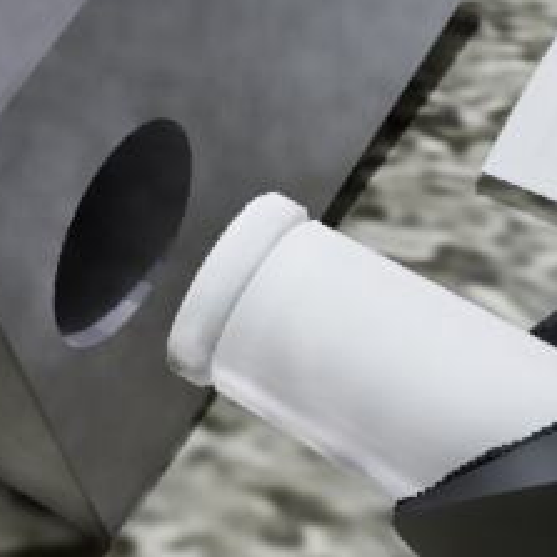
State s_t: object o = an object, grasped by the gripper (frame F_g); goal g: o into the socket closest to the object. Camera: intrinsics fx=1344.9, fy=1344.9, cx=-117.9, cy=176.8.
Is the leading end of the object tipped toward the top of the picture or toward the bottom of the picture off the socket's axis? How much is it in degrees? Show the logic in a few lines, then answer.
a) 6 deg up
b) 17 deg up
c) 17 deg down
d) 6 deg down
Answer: Leading end at (219, 278)
20 mm back along its center line: (430, 399)
If it were straight, that would be at (437, 375)
The difference has a component of 25.0 px toward the bottom of the picture
At about 12.16 px/mm, that's 25.0 / 12.16 = 2.1 mm
Its tail end leans asin(2.1 / 20) = 6° that way, so its leading end points toward the top of the picture
=> a
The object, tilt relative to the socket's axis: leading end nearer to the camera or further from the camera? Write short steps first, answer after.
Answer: If it were straight, the object would be seen about 70° from end-on
It's seen about 78° from end-on
Its tail end leans 78 - 70 = 8° further from the camera, so its leading end points nearer to the camera
=> nearer
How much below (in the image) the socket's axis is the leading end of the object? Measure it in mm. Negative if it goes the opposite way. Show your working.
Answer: Leading end at (219, 278), socket at (126, 234)
Gap along the axis ≈ 9.8 mm
Pushed straight in, it lands at (126, 237)
Its miss has a component of 2.7 px toward the bottom of the picture
Scale that way ≈ 10.67 px/mm
Offset = 2.7 / 10.67 = 0.3 mm
=> 0.3
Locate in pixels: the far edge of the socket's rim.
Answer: (170, 254)
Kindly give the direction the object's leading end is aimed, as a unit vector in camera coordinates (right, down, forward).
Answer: [-0.77, -0.47, 0.44]
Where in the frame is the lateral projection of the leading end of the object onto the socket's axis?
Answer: (219, 275)
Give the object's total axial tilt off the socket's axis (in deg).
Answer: 10
